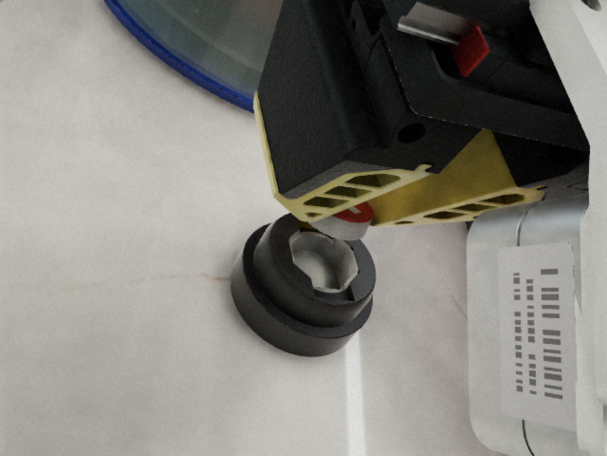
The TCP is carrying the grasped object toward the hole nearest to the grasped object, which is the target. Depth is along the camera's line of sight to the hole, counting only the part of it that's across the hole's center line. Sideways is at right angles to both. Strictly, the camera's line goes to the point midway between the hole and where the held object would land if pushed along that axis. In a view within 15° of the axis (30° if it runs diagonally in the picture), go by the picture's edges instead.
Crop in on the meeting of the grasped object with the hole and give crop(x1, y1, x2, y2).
crop(240, 190, 410, 360)
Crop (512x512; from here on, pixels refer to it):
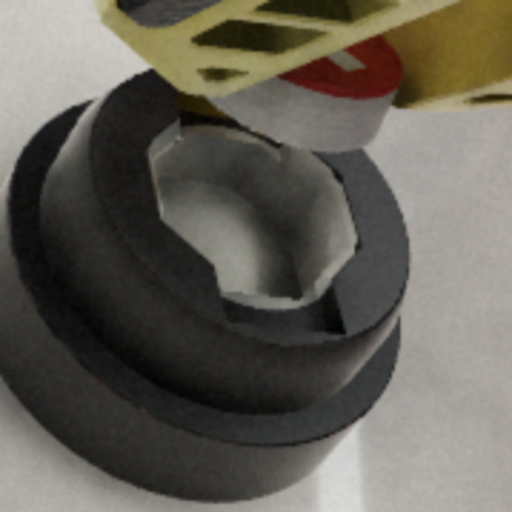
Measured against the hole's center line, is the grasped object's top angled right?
no
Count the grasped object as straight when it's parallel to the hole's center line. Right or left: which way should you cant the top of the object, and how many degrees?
Right, 11 degrees
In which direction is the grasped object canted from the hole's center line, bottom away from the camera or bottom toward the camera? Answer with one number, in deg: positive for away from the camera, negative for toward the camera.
-12
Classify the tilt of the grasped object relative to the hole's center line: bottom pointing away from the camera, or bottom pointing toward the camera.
toward
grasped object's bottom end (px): (283, 96)
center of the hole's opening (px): (258, 208)
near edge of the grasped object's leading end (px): (251, 132)
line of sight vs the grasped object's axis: 64 degrees
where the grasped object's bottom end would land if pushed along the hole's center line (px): (222, 184)
